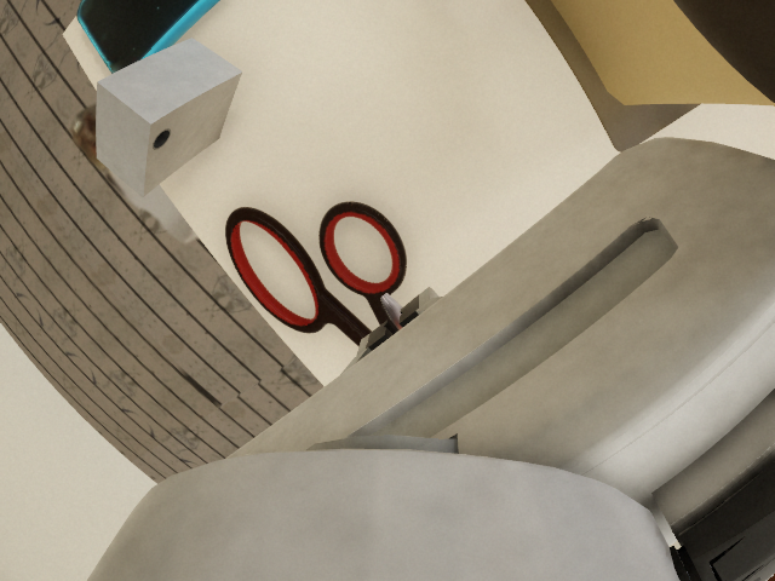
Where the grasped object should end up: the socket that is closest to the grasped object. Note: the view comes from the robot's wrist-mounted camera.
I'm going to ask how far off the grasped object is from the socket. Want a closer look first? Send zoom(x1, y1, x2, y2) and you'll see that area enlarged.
zoom(110, 40, 450, 380)
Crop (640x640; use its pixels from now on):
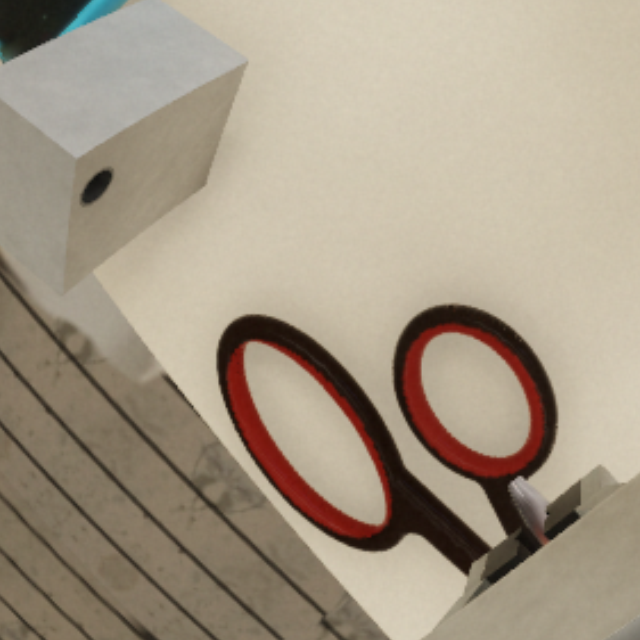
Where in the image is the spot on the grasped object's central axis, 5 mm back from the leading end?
(527, 499)
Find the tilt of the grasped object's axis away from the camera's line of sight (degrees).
87
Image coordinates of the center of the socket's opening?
(97, 186)
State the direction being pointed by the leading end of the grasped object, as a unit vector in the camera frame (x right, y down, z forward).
[-0.62, -0.78, 0.06]
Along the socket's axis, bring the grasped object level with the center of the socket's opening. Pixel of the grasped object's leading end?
(105, 167)
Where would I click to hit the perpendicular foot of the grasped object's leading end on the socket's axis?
(499, 495)
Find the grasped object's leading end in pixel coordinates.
(513, 480)
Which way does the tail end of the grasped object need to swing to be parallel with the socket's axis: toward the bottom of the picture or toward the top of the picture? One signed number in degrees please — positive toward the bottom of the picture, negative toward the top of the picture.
-14
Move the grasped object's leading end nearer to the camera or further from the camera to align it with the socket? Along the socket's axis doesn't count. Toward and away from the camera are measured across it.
Further
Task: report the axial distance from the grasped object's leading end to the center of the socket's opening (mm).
116
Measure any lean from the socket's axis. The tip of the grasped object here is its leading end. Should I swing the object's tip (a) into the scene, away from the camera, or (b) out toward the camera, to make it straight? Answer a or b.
b
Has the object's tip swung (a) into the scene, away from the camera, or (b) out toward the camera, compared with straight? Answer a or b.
a
